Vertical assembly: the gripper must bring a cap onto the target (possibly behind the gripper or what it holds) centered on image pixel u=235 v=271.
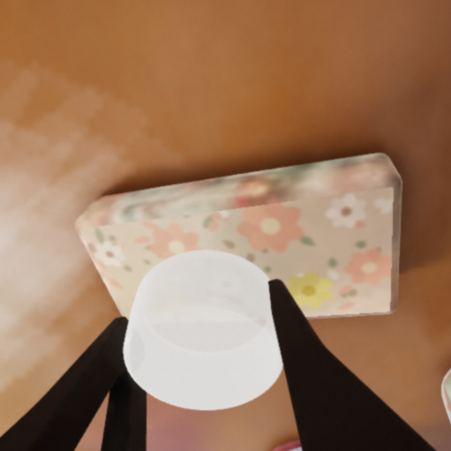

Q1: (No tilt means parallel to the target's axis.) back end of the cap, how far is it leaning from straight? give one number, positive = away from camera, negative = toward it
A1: -5°
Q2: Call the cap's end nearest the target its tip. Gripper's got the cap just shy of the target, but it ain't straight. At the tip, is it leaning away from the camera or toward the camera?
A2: Away
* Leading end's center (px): (207, 308)
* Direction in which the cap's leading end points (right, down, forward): [0.01, -0.53, 0.85]
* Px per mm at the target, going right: 2.9
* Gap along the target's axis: 19 mm
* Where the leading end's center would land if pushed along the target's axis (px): (217, 269)
